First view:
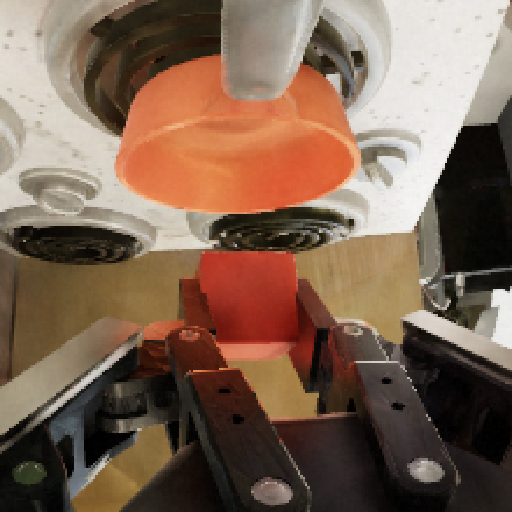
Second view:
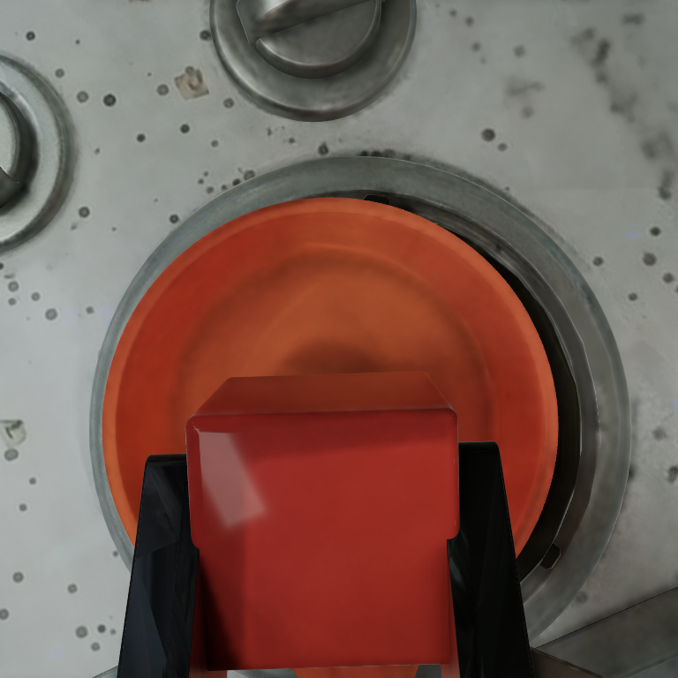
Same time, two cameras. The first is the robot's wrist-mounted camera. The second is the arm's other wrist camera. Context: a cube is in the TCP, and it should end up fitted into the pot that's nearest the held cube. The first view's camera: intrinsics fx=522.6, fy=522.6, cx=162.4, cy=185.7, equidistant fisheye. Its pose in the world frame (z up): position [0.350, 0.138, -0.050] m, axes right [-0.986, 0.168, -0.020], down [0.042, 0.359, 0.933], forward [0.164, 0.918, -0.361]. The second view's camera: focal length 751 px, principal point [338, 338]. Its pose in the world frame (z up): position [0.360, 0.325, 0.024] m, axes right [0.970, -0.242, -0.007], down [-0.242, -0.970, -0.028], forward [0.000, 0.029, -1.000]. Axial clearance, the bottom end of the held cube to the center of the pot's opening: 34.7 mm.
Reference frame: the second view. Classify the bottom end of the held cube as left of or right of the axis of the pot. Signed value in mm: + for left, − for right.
-0.9
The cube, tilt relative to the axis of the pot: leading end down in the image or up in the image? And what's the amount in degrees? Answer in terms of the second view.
Up, 8°
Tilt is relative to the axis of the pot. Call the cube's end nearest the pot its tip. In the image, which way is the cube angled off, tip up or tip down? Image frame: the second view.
Tip up
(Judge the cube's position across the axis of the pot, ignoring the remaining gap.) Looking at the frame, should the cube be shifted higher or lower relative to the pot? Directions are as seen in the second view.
Higher
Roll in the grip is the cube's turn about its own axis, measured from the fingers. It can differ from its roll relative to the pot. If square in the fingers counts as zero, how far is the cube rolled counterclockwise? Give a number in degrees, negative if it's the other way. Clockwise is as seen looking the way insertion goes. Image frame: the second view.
-1
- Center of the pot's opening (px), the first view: [238, 174]
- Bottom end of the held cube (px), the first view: [240, 267]
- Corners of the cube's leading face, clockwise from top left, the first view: [201, 249], [295, 251], [273, 281], [192, 280]
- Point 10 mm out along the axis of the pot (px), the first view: [239, 200]
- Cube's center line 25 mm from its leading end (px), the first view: [244, 340]
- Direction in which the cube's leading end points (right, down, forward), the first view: [0.01, -0.88, 0.48]
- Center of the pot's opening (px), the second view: [328, 426]
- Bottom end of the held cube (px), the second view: [330, 470]
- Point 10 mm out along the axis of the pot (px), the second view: [327, 431]
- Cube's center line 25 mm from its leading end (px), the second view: [326, 532]
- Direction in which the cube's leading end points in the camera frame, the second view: [0.01, -0.11, 0.99]
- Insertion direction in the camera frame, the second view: [0.01, 0.03, 1.00]
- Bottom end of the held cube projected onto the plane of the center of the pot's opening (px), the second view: [333, 444]
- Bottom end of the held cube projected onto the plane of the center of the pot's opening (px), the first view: [238, 170]
